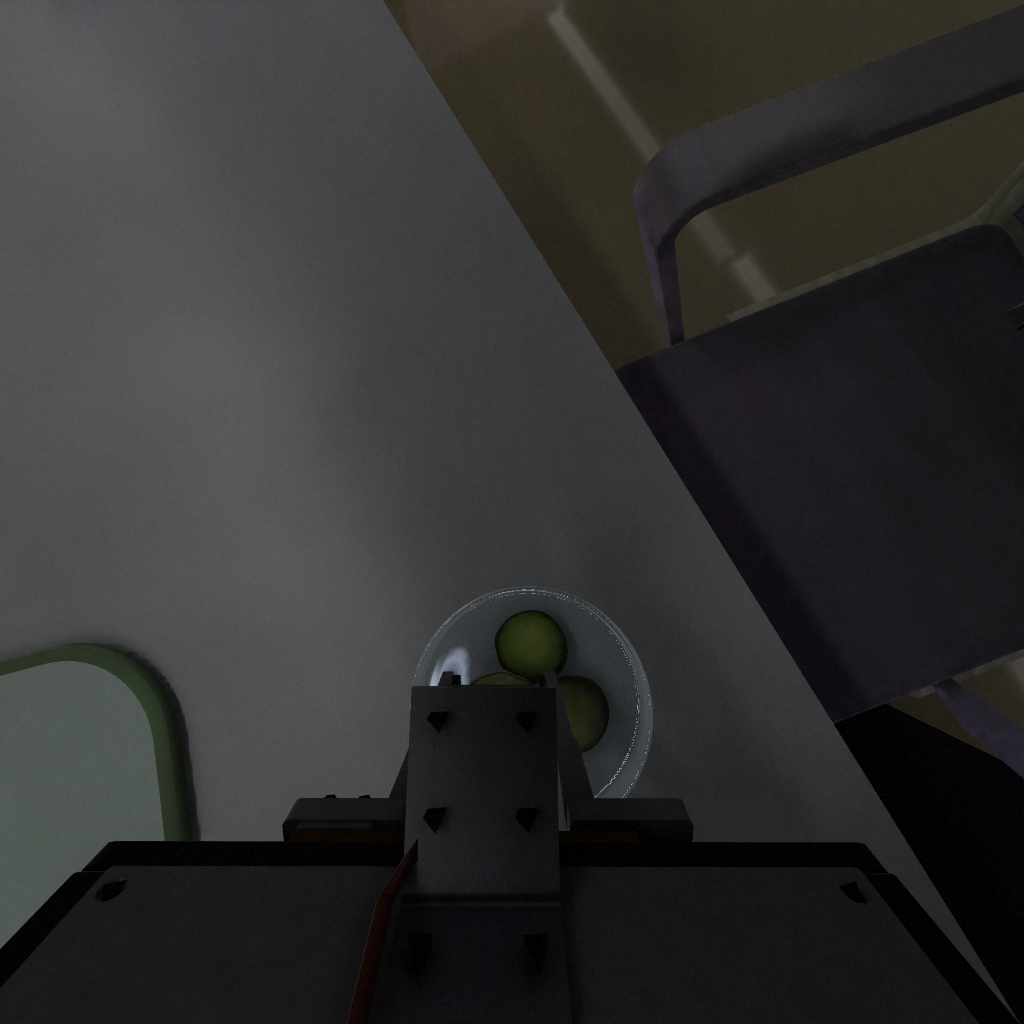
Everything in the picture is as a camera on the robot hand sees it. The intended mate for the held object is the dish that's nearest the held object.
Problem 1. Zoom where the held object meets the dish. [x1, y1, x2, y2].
[220, 450, 770, 1000]
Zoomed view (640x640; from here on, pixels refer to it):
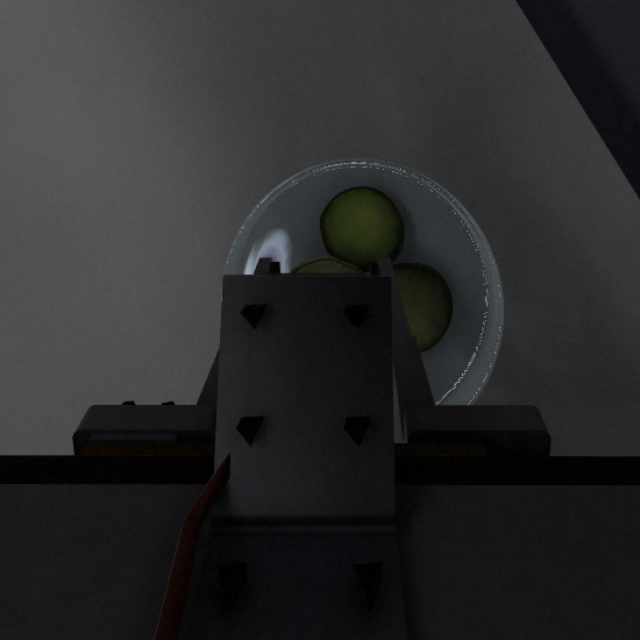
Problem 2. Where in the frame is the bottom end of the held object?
(324, 300)
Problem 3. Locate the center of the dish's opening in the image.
(359, 303)
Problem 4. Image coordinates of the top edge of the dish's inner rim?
(358, 163)
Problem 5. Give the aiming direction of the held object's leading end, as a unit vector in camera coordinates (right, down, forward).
[0.00, 0.16, 0.99]
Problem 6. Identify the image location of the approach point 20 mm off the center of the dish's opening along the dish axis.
(357, 319)
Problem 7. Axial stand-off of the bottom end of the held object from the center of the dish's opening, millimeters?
Hard to tell from nearly end-on: probably 0 to 19 mm. A look from the side would help.
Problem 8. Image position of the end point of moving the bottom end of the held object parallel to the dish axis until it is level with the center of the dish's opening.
(325, 299)
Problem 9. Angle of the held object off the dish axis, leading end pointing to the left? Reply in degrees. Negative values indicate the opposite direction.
+3.7
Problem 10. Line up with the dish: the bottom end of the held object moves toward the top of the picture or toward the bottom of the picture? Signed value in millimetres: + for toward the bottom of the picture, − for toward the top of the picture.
+1.1
